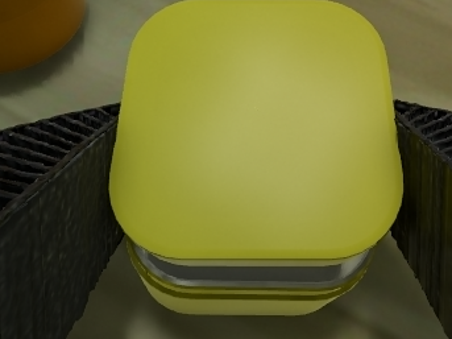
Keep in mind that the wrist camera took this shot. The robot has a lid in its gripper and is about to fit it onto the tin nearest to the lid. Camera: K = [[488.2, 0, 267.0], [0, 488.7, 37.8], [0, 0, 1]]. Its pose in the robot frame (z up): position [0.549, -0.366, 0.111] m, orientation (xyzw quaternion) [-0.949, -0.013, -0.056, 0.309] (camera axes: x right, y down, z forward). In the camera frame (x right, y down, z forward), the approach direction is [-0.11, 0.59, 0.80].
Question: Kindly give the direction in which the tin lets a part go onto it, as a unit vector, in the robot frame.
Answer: [0.00, 0.00, -1.00]
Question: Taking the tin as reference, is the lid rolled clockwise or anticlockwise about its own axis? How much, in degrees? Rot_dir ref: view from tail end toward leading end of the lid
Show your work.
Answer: Across its leading end, its midline runs from [131, 128] to [383, 129]
Matched to the tin, that would run from [131, 128] to [383, 129]
So it's rolled about 0°
=> 0 degrees
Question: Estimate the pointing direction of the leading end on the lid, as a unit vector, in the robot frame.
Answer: [0.10, 0.10, -0.99]
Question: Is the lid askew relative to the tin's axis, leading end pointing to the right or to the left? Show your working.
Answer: Leading end at [257, 129]
10 mm back along its center line: [257, 112]
If it were straight, that would be at [262, 107]
The difference has a component of 3.9 px to the left
At about 4.94 px/mm, that's 3.9 / 4.94 = 0.8 mm
Its tail end leans asin(0.8 / 10) = 5° that way, so its leading end points to the right
=> right
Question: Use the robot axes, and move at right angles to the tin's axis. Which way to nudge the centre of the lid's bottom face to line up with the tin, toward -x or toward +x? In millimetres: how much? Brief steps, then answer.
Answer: Move to the right ≈ 1.4 mm, along [0.98, -0.21, 0.00]
Move away from the viewer ≈ -4.0 mm, along [0.21, 0.98, 0.00]
x: 1.4 × 0.98 + -4.0 × 0.21 = 0.5 mm
=> 0.5 mm +x
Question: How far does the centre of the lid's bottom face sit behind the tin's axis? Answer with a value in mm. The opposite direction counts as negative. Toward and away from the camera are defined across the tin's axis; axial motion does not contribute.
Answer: 4.0
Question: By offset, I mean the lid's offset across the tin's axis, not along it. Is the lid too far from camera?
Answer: Yes
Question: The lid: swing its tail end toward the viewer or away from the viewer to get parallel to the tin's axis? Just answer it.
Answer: away
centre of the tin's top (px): [256, 160]
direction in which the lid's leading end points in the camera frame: [-0.01, 0.50, 0.86]
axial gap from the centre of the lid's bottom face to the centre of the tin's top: 7.7 mm
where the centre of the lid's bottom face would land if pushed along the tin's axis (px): [254, 143]
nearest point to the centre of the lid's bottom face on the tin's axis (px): [260, 147]
